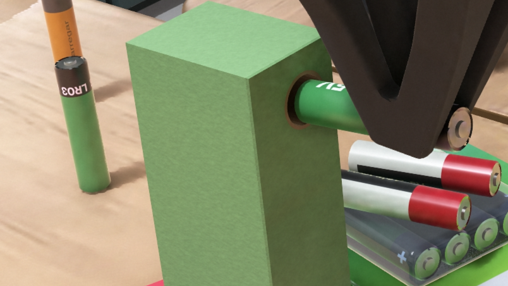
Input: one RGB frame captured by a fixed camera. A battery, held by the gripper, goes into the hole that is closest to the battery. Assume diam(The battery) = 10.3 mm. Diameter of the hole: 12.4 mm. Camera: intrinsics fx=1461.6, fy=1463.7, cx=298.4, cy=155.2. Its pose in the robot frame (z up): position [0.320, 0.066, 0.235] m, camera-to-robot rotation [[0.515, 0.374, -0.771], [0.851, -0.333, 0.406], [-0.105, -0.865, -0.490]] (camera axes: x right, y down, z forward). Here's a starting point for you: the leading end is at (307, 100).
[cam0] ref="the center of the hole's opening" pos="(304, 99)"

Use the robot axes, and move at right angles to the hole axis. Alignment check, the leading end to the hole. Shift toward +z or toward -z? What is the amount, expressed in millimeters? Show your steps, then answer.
Move toward the bottom of the picture ≈ 0.0 mm, along [0.18, -0.55, -0.82]
Move further from the camera ≈ -0.5 mm, along [-0.26, 0.78, -0.58]
z: 0.0 × -0.82 + -0.5 × -0.58 = 0.3 mm
Answer: 0.3 mm +z

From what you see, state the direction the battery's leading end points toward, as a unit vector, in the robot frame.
[-0.94, -0.33, -0.09]

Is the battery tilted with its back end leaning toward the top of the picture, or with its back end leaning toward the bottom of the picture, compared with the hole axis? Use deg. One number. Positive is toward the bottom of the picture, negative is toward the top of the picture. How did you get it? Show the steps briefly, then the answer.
Leading end at (307, 100)
30 mm back along its center line: (410, 119)
If it were straight, that would be at (410, 131)
The difference has a component of 11.1 px toward the top of the picture
At about 4.53 px/mm, that's 11.1 / 4.53 = 2.5 mm
Its back end leans asin(2.5 / 30) = 5° that way, so its leading end points toward the bottom of the picture
Answer: -5

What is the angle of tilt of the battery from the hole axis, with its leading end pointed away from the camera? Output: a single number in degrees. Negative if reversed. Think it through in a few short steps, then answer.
If it were straight, the battery would be seen about 53° from end-on
It's seen about 50° from end-on
Its back end leans 53 - 50 = 3° nearer to the camera, so its leading end points further from the camera
Answer: 3

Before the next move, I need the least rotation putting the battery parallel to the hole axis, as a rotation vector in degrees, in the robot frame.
[-2, 5, -1]
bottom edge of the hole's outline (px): (297, 125)
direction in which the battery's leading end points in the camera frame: [-0.75, -0.16, 0.64]
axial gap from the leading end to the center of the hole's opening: 0.5 mm
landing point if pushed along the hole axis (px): (305, 100)
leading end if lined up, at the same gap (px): (306, 100)
